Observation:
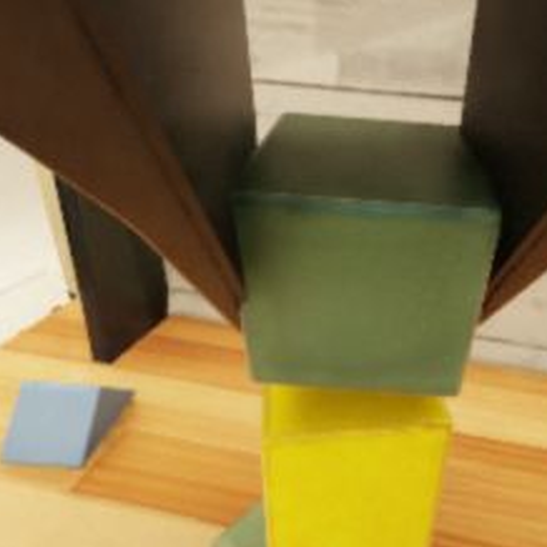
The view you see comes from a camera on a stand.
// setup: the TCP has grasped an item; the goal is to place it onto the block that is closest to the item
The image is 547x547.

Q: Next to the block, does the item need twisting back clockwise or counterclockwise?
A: counterclockwise

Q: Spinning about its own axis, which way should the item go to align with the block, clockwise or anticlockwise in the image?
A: It should go anticlockwise.

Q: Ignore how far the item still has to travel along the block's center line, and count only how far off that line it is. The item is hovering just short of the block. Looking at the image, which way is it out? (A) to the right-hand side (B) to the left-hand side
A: A

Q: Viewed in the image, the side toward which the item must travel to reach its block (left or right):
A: Left

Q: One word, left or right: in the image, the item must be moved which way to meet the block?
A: left

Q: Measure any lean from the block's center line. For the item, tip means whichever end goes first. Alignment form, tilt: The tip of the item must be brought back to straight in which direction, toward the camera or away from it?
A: The tip must be brought back 8° toward the camera.

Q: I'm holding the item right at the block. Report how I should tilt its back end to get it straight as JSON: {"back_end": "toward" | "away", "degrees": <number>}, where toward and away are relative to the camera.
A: {"back_end": "away", "degrees": 8}

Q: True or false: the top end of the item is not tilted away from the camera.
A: True
